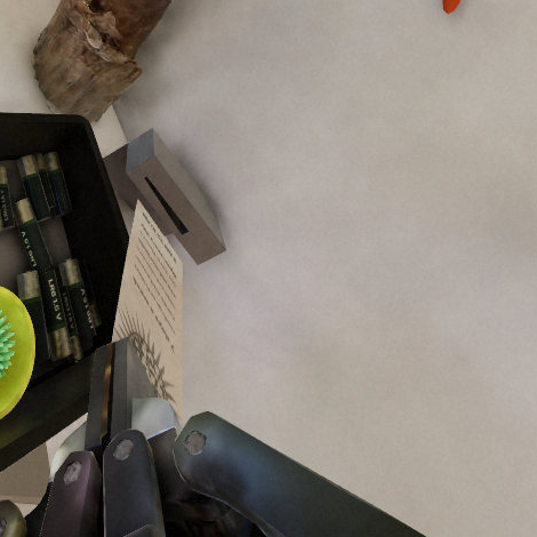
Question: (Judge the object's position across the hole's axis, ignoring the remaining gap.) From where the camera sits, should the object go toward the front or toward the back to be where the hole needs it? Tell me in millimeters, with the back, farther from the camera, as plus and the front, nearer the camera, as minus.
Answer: +2.3 mm
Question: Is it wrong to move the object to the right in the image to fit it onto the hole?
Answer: No
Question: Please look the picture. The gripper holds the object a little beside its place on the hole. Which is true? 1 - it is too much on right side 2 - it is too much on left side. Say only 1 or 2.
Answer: 2
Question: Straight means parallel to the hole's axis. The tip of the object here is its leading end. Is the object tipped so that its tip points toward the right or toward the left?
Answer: Its tip points toward the right.
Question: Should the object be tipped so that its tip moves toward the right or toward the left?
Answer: Its tip should move toward the left.
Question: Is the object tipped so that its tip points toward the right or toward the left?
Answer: Its tip points toward the right.
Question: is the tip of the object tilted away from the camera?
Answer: yes
